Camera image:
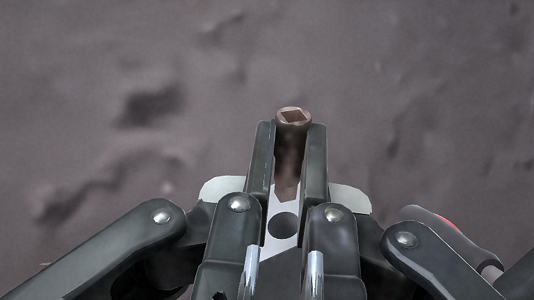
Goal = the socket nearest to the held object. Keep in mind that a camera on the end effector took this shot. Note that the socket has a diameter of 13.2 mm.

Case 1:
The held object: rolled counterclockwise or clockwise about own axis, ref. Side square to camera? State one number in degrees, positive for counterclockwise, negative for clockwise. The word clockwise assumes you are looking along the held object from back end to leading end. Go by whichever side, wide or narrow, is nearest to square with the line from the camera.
27
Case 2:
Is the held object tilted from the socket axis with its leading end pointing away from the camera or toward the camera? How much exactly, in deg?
toward, 7 degrees
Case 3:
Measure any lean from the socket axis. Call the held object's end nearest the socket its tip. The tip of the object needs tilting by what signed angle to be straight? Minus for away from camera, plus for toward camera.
-7°
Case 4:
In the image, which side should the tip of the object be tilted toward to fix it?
Right
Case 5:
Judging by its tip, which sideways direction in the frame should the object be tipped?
Right
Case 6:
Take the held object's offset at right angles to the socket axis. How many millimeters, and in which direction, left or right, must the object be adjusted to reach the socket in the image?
3.5 mm, left
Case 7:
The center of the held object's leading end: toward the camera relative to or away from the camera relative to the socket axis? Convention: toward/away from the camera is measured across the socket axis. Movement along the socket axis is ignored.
toward
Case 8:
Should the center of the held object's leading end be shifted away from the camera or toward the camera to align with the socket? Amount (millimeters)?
away, 4.1 mm
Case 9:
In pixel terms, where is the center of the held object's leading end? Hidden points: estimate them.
(284, 196)
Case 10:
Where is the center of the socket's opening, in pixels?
(283, 225)
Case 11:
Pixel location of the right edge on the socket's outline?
(299, 220)
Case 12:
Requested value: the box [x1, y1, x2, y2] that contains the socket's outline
[267, 211, 300, 239]
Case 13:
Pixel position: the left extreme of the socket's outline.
(267, 229)
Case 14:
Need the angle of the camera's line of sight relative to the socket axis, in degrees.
37 degrees
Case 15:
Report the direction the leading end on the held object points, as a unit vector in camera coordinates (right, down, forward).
[-0.06, 0.81, 0.58]
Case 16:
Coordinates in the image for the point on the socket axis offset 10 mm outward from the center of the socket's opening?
(279, 209)
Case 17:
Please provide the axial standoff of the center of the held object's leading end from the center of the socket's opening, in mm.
21.4 mm
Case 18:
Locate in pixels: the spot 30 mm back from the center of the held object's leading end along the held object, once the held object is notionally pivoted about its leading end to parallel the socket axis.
(268, 137)
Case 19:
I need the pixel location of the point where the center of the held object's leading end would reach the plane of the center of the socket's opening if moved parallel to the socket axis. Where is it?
(294, 230)
